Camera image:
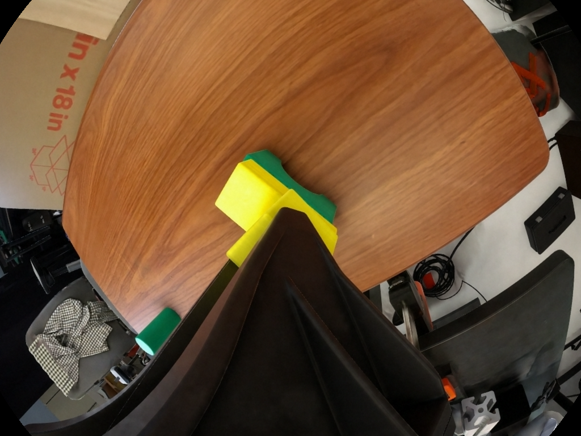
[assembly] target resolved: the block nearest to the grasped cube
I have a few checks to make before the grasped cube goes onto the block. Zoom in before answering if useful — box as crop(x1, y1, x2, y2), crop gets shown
crop(130, 110, 410, 390)
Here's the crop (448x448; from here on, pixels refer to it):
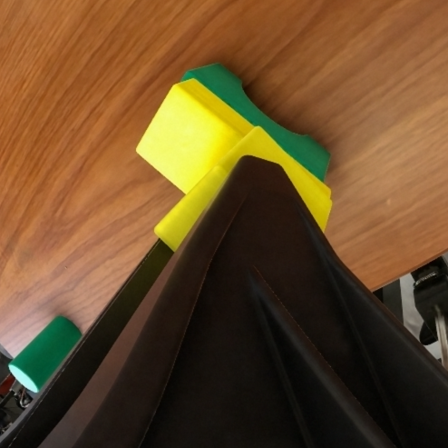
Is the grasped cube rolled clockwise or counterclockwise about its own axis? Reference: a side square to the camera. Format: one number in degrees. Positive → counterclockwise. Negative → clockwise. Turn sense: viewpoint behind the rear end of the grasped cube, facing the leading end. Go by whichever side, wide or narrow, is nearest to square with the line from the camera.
-15
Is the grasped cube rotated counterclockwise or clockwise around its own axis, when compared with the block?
Clockwise
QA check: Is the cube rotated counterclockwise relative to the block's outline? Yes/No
No
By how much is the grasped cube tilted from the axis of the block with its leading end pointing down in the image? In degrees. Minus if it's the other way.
-4
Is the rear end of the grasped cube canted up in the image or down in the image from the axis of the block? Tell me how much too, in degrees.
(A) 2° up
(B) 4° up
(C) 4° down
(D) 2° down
C
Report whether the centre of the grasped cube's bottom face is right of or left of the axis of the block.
Right
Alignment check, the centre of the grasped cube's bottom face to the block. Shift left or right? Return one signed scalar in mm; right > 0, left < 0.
-14
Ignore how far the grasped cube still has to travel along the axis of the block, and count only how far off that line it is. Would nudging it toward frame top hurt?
No
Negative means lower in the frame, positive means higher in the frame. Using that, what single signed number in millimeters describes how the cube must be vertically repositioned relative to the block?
+1 mm
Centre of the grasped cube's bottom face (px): (263, 191)
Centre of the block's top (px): (224, 179)
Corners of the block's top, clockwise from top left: (173, 82), (329, 210), (271, 265), (132, 151)
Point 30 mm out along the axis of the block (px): (182, 226)
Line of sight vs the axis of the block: 31°
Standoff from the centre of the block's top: 4 mm
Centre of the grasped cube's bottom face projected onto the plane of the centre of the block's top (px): (266, 186)
